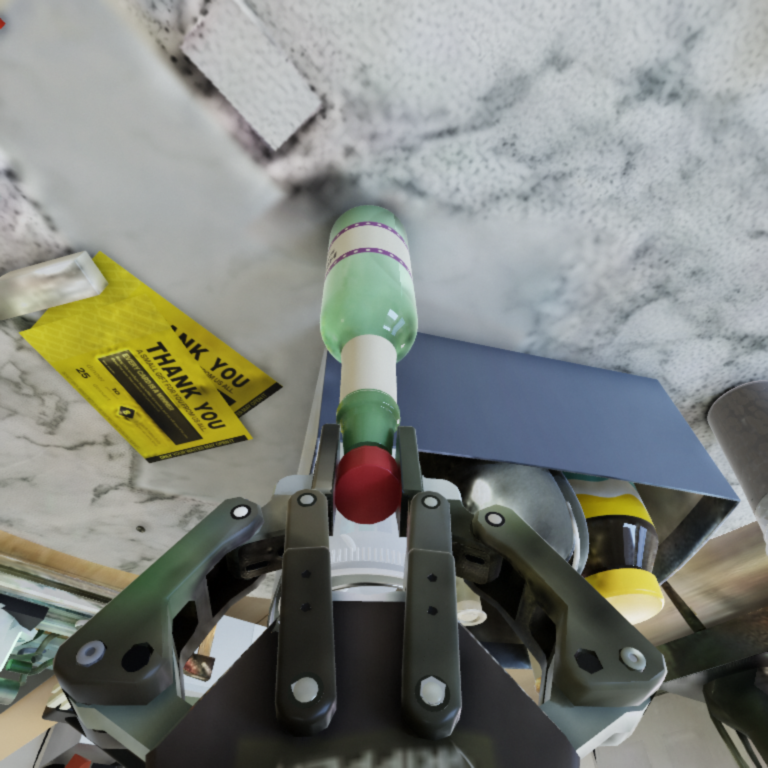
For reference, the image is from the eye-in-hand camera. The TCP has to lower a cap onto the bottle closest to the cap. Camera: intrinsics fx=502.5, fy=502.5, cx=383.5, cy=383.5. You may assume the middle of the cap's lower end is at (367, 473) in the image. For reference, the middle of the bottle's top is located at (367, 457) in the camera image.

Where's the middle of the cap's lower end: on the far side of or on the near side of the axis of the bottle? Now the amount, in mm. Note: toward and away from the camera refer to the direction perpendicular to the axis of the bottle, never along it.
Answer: 2.0 mm to the far side
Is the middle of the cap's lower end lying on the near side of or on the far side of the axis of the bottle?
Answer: Far side
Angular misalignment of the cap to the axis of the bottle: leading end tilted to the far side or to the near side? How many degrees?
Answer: 23° to the far side
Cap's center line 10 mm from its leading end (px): (367, 488)
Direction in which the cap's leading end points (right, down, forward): [-0.04, -0.33, 0.94]
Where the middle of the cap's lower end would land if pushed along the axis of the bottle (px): (367, 460)
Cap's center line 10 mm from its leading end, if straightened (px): (367, 497)
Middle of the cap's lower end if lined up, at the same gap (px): (367, 470)
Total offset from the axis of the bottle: 2.0 mm
